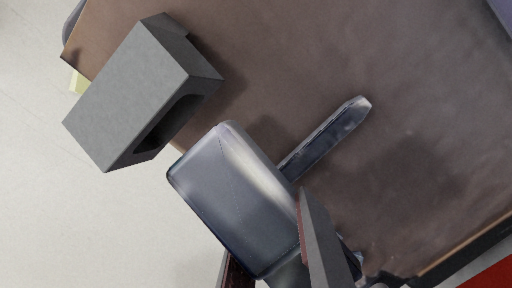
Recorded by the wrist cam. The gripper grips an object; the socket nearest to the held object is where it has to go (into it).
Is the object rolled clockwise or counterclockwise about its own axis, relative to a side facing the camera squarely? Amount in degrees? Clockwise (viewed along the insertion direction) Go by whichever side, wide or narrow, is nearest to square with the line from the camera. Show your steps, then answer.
Across its leading end, its midline runs from (171, 167) to (224, 119)
Square to the camera, that would run from (167, 169) to (226, 119)
So it's rolled about 22° counterclockwise
Answer: counterclockwise, 22 degrees

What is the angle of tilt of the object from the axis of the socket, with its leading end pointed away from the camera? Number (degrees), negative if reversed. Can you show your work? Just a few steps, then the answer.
If it were straight, the object would be seen about 77° from end-on
It's seen about 83° from end-on
Its rear end leans 83 - 77 = 6° away from the camera, so its leading end points towards the camera
Answer: -6

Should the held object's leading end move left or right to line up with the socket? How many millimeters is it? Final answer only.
left, 4.2 mm

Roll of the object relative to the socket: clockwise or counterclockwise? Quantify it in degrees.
clockwise, 3 degrees

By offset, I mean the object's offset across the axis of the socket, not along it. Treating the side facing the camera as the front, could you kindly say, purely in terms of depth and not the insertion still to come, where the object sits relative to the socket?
In front of it
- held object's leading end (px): (197, 144)
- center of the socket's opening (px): (169, 124)
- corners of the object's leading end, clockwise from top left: (162, 172), (217, 121), (230, 117), (180, 163)
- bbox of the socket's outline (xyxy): [128, 94, 207, 155]
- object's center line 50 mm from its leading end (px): (259, 215)
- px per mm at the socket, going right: 1.8
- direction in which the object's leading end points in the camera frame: [-0.65, -0.76, 0.00]
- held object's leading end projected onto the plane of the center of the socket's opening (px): (174, 117)
